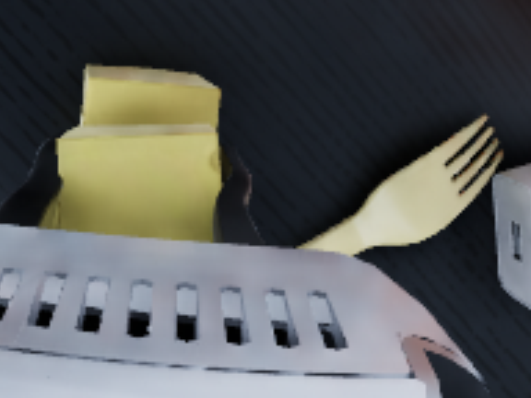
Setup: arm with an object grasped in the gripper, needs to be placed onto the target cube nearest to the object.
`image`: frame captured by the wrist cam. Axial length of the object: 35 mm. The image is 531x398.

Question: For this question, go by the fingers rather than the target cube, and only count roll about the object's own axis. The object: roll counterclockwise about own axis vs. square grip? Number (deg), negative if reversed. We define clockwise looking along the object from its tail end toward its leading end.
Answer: 7.0

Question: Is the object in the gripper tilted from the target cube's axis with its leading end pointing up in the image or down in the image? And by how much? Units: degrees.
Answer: Down, 6.0 degrees

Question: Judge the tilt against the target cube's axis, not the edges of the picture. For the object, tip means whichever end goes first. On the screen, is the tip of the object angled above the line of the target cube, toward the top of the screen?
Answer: No

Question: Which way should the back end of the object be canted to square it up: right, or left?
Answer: It should be canted right.

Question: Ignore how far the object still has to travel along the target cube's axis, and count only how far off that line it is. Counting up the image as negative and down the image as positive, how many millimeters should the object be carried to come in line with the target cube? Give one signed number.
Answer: -9.7 mm

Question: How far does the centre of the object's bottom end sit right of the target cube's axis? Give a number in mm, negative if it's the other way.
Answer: -0.8

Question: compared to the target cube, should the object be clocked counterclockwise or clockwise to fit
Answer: clockwise
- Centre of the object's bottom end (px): (146, 190)
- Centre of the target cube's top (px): (148, 148)
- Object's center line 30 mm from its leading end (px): (142, 212)
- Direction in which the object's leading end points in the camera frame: [0.03, -0.03, 1.00]

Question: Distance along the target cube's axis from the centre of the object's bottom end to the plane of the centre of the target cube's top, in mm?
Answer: Unclear from nearly end-on: probably 0 to 11 mm. A side view would help.
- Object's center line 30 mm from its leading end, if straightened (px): (155, 226)
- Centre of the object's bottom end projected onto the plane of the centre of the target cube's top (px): (144, 185)
